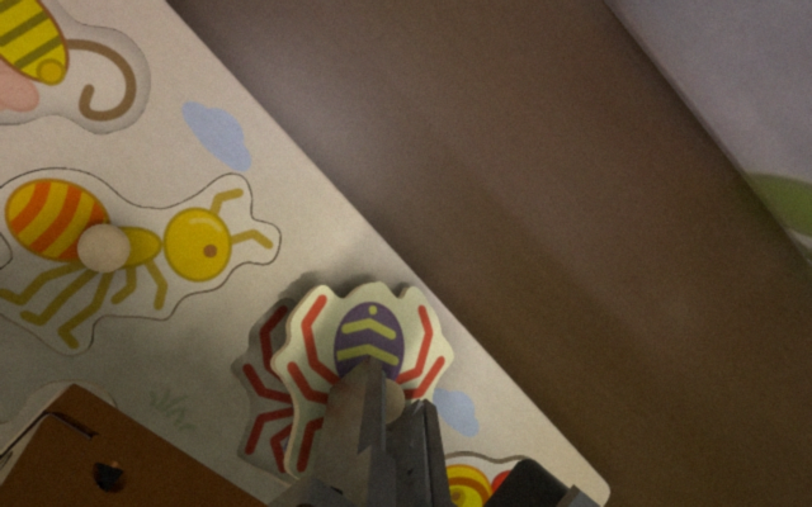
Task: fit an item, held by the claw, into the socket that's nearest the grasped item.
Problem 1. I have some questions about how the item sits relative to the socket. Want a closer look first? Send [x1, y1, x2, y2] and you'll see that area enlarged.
[110, 37, 580, 507]
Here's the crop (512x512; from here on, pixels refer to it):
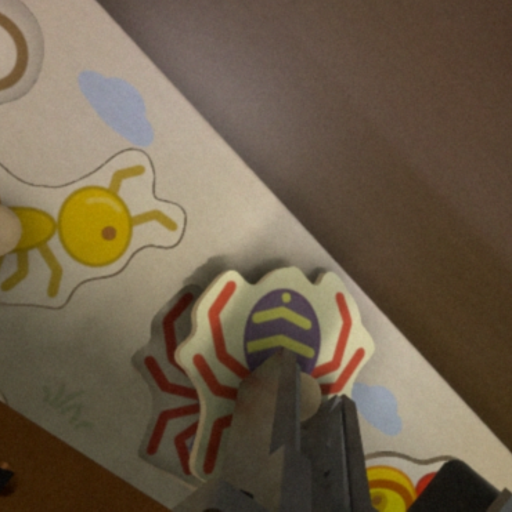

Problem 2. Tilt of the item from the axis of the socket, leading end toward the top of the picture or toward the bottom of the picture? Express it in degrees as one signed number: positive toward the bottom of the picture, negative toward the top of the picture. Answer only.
15.9

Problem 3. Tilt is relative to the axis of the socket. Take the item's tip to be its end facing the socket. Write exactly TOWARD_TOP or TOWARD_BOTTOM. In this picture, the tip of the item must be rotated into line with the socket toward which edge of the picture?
TOWARD_TOP

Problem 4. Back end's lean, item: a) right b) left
a

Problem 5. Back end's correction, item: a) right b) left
b

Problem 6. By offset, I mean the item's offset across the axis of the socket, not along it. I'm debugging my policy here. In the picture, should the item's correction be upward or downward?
Downward

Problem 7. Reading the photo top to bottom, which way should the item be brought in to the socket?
Toward the bottom
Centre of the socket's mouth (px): (236, 384)
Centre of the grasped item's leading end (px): (278, 378)
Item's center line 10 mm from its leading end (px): (297, 379)
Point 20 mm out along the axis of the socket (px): (254, 411)
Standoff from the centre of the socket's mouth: 16 mm
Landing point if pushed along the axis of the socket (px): (262, 359)
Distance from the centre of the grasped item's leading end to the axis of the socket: 10 mm
